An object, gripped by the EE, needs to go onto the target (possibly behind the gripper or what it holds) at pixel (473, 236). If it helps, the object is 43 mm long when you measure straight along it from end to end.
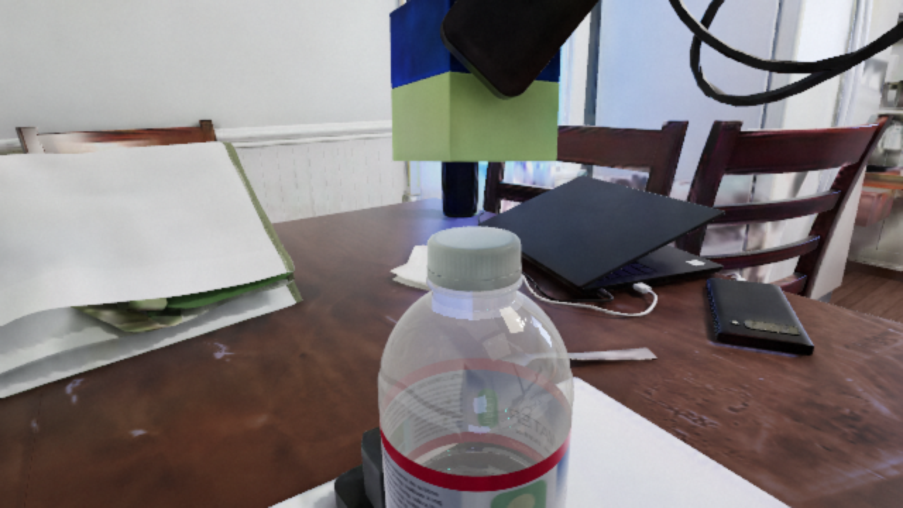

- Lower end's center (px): (471, 161)
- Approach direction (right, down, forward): [0.02, 0.95, 0.31]
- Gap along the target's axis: 23 mm
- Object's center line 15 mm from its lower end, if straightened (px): (470, 102)
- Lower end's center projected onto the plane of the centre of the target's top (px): (471, 244)
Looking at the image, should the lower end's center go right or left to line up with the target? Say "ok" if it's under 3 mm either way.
ok
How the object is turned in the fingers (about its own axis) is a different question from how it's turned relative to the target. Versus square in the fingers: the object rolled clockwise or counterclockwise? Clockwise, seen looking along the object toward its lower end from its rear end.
Counterclockwise
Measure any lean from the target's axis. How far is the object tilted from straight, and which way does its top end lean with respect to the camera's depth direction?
7 degrees, top end away from the camera
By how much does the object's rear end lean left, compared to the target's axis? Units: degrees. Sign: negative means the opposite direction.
-1
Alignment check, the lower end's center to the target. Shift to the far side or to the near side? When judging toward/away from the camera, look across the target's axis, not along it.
Far side
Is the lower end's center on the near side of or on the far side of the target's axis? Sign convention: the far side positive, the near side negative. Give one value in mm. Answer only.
-8
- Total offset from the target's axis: 8 mm
